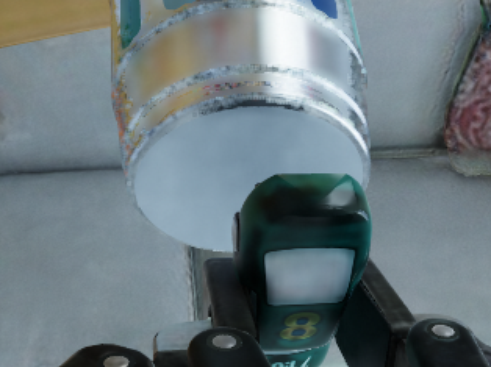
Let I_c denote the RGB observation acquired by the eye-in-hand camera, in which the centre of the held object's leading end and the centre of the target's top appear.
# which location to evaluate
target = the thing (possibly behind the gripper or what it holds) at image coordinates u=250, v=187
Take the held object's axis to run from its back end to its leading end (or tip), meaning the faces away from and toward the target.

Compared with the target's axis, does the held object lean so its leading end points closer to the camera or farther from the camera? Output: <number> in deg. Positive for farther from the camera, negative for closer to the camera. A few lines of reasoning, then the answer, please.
Leading end at (282, 271)
10 mm back along its center line: (288, 308)
If it were straight, that would be at (286, 309)
The difference has a component of 0.4 px closer to the camera
At about 2.16 px/mm, that's 0.4 / 2.16 = 0.2 mm
Its back end leans asin(0.2 / 10) = 1° that way, so its leading end points farther from the camera
So: 1
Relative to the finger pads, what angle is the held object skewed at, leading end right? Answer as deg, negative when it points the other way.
0
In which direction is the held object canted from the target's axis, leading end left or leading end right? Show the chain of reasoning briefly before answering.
Leading end at (282, 271)
10 mm back along its center line: (288, 308)
If it were straight, that would be at (286, 309)
The difference has a component of 1.3 px right
At about 4.45 px/mm, that's 1.3 / 4.45 = 0.3 mm
Its back end leans asin(0.3 / 10) = 2° that way, so its leading end points left
So: Left
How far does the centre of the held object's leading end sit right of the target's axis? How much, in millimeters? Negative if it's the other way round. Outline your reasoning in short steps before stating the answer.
Leading end at (282, 271), target at (250, 187)
Gap along the axis ≈ 32.4 mm
Pushed straight on, it lands at (269, 164)
Its miss has a component of 21.3 px right
Scale that way ≈ 3.83 px/mm
Offset = 21.3 / 3.83 = 5.6 mm
So: 5.6
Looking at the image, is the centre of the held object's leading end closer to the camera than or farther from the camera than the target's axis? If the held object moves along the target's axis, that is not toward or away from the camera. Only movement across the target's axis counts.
Closer
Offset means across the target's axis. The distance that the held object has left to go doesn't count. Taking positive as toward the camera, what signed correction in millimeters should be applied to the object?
-8.3 mm
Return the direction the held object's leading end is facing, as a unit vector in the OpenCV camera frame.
[-0.04, -0.80, 0.59]
